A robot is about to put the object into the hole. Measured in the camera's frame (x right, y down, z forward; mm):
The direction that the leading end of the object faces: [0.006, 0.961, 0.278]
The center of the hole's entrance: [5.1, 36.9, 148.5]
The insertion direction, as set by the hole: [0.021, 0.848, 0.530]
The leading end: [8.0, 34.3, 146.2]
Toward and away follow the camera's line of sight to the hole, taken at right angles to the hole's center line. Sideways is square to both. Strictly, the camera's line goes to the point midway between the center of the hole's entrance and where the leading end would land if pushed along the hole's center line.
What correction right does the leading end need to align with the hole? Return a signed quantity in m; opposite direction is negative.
-0.003

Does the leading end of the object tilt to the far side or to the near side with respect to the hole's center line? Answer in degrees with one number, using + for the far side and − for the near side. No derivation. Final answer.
-16

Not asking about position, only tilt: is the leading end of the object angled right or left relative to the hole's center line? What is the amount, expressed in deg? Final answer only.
0 degrees

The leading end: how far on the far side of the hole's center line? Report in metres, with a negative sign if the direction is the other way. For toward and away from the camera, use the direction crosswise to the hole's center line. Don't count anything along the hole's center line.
0.000
